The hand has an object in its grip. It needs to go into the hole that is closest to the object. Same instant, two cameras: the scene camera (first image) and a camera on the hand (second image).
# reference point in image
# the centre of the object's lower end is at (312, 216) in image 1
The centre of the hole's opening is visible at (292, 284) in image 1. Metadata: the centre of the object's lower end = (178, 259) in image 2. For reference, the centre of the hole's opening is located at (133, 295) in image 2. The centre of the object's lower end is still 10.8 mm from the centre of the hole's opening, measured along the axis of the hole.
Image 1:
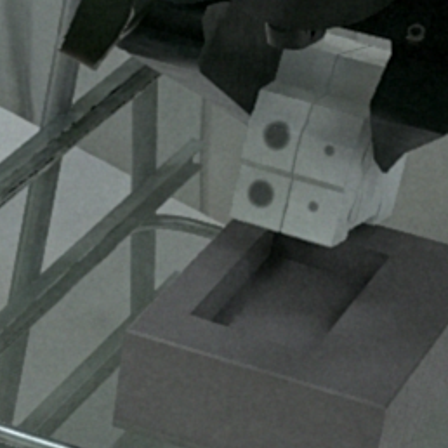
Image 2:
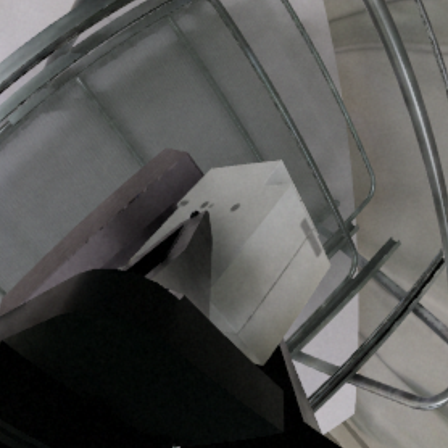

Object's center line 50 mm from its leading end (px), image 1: (350, 52)
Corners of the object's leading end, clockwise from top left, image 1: (226, 219), (293, 186), (393, 213), (332, 249)
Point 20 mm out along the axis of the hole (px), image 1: (302, 222)
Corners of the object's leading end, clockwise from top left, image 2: (210, 168), (251, 226), (147, 349), (88, 299)
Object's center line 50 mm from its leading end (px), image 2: (267, 291)
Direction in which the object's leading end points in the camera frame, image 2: [-0.57, -0.12, 0.81]
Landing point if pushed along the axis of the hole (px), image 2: (170, 250)
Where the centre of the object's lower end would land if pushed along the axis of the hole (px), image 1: (306, 249)
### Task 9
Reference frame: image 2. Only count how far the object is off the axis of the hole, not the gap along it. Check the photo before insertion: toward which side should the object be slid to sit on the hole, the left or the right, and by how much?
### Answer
The left, 17 mm
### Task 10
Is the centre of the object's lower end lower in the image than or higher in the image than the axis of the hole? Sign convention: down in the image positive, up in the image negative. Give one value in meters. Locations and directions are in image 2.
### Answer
-0.018
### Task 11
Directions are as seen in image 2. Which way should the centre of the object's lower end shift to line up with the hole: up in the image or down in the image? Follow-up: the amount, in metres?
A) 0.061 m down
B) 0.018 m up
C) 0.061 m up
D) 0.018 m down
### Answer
D
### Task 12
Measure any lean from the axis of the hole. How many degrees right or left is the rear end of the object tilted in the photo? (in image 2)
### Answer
10.9° right.
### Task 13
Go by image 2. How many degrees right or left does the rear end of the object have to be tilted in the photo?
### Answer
10.9° left.
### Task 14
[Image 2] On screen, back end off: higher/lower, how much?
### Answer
Higher, 8.0°
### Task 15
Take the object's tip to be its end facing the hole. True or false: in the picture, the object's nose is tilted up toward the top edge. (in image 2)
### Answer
False
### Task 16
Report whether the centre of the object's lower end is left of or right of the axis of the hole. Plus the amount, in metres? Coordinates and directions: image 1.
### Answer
Right, 0.002 m
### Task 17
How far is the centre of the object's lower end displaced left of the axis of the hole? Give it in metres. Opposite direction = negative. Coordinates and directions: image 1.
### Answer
-0.002
